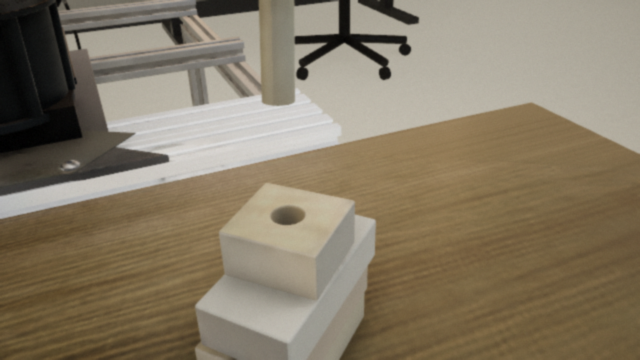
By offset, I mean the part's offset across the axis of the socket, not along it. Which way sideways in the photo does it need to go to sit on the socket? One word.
right
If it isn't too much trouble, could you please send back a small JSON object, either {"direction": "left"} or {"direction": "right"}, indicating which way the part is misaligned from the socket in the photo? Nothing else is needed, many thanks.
{"direction": "left"}
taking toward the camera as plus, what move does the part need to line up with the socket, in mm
+4.9 mm
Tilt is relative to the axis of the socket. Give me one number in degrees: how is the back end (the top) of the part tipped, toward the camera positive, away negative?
-7°
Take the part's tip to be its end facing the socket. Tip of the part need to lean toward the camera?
No
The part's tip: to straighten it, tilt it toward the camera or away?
Away, by 7°.
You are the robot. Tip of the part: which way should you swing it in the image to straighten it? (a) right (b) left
a
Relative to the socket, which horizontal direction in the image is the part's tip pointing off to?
Left
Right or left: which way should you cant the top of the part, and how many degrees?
Left, 3 degrees
